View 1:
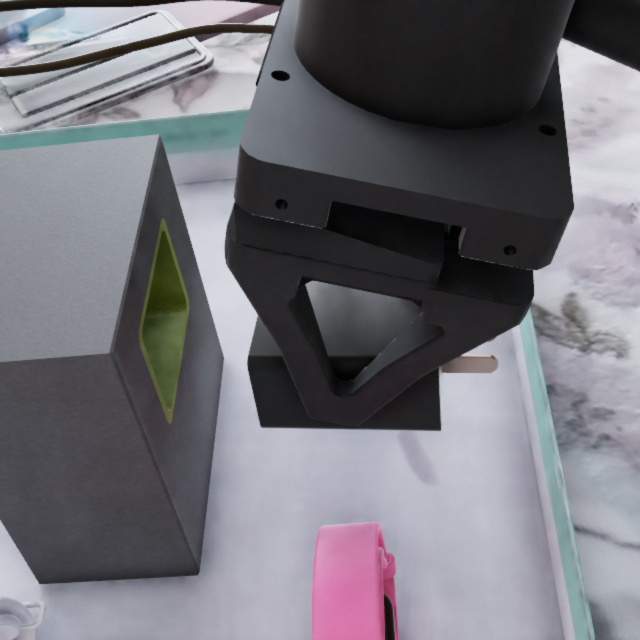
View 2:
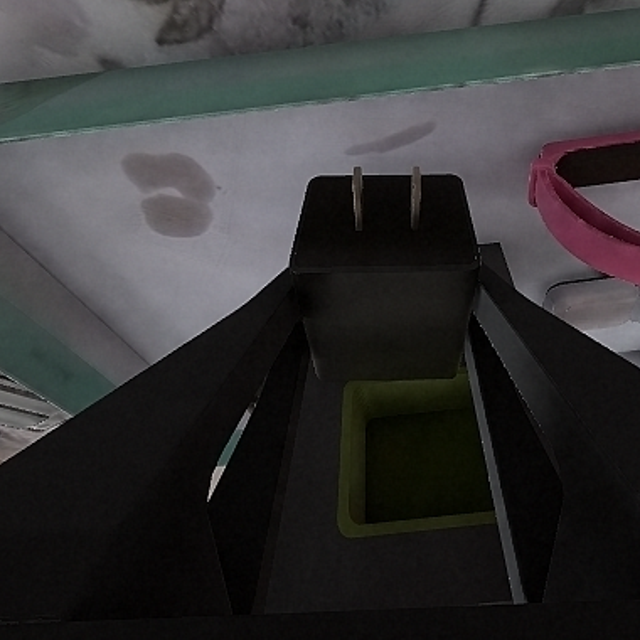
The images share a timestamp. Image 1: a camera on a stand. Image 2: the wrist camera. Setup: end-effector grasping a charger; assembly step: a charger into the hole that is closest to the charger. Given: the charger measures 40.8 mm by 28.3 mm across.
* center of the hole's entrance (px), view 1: (166, 319)
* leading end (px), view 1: (264, 347)
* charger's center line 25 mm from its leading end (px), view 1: (349, 348)
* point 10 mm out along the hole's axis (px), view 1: (202, 316)
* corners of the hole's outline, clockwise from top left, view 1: (163, 225), (187, 305), (170, 416), (140, 335)
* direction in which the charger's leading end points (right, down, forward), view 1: [-0.99, 0.00, 0.16]
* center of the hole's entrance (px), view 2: (422, 440)
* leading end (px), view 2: (387, 328)
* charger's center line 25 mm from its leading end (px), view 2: (386, 281)
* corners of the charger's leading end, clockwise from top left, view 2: (328, 285), (446, 283), (460, 380), (314, 383)
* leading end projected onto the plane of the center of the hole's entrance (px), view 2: (394, 360)
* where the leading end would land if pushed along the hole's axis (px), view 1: (186, 354)
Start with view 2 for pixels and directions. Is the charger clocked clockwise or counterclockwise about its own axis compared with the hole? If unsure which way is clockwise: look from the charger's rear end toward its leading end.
clockwise
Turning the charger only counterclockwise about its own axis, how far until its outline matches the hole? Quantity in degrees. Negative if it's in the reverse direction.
2.2
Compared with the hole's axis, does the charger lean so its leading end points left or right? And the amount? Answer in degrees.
5.8° left
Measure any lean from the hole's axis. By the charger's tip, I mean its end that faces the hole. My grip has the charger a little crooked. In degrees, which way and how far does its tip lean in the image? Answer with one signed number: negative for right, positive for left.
5.8°
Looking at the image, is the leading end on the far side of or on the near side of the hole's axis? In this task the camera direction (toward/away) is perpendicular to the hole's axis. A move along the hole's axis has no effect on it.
far side
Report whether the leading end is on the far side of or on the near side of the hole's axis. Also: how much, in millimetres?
22.4 mm to the far side
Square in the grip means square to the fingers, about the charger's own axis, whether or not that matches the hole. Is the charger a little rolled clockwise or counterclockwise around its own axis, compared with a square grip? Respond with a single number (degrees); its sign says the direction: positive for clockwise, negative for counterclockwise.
0.4
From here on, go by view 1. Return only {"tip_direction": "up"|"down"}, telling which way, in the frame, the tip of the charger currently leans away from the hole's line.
{"tip_direction": "up"}
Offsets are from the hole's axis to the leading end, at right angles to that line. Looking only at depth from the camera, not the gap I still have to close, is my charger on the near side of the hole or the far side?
It's on the far side.
